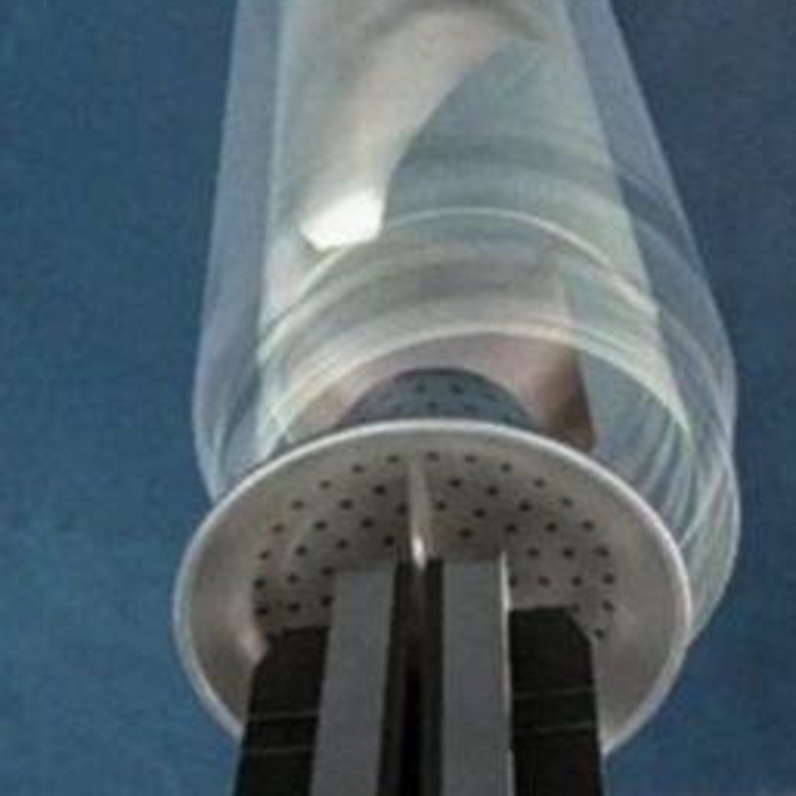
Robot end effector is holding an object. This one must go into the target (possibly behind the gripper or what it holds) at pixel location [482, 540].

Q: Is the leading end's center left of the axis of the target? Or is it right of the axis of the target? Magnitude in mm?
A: 3.6 mm left

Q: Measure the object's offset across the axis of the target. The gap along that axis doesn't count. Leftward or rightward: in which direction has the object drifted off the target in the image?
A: Leftward

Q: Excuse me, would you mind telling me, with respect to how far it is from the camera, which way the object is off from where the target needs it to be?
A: Too near the camera

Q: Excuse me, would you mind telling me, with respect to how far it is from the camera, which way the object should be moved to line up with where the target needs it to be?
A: Farther from the camera

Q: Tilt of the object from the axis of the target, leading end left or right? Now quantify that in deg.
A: 4° right

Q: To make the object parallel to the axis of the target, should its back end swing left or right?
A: Right

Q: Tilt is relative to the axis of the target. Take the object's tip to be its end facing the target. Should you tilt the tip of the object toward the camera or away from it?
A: away

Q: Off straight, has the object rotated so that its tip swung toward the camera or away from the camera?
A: Toward the camera
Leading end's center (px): (438, 448)
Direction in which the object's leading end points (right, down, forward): [-0.06, -0.59, 0.81]
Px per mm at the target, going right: 9.5
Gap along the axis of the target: 2.6 mm
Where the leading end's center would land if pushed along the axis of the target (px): (437, 435)
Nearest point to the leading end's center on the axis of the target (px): (484, 554)
